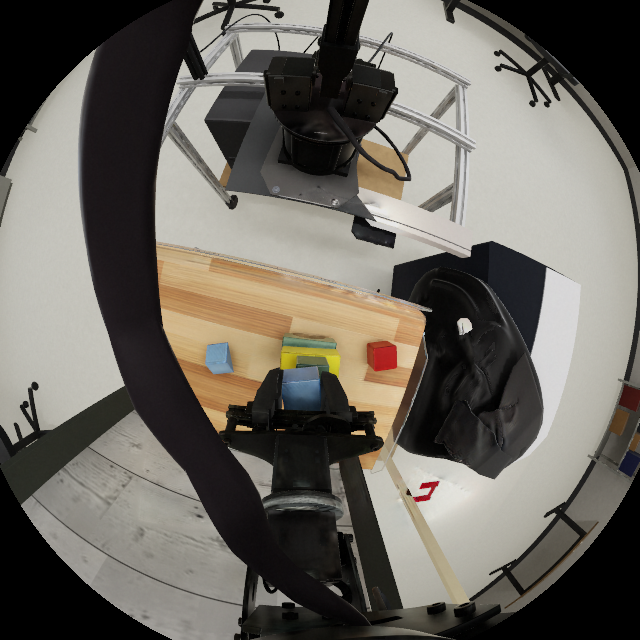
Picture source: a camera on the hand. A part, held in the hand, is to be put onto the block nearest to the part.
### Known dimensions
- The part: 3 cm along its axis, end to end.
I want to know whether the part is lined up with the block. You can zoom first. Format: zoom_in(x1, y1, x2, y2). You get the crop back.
zoom_in(240, 340, 340, 440)
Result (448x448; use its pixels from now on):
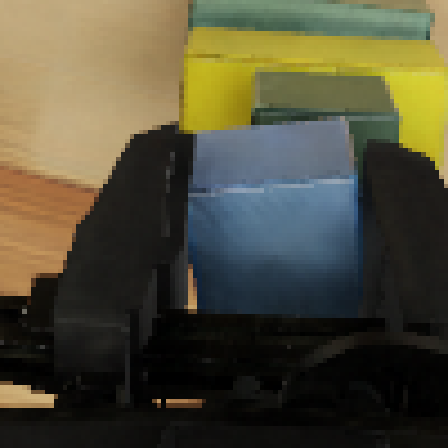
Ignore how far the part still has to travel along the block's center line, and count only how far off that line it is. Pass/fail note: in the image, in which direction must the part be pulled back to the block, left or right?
Right
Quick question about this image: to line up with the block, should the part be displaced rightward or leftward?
It should be displaced rightward.
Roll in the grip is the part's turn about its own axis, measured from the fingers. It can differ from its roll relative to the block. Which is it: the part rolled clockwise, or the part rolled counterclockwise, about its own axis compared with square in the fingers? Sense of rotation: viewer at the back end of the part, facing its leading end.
Counterclockwise
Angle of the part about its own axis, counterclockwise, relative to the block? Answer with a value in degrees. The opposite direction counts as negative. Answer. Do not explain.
9
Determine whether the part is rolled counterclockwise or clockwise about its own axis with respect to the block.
Counterclockwise
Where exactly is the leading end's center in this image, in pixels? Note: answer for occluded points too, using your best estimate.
(276, 193)
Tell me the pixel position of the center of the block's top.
(322, 181)
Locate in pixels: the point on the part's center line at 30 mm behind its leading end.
(278, 260)
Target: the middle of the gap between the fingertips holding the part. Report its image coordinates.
(276, 187)
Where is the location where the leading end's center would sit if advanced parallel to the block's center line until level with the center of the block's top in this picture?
(276, 182)
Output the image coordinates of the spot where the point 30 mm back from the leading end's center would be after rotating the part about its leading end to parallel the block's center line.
(278, 258)
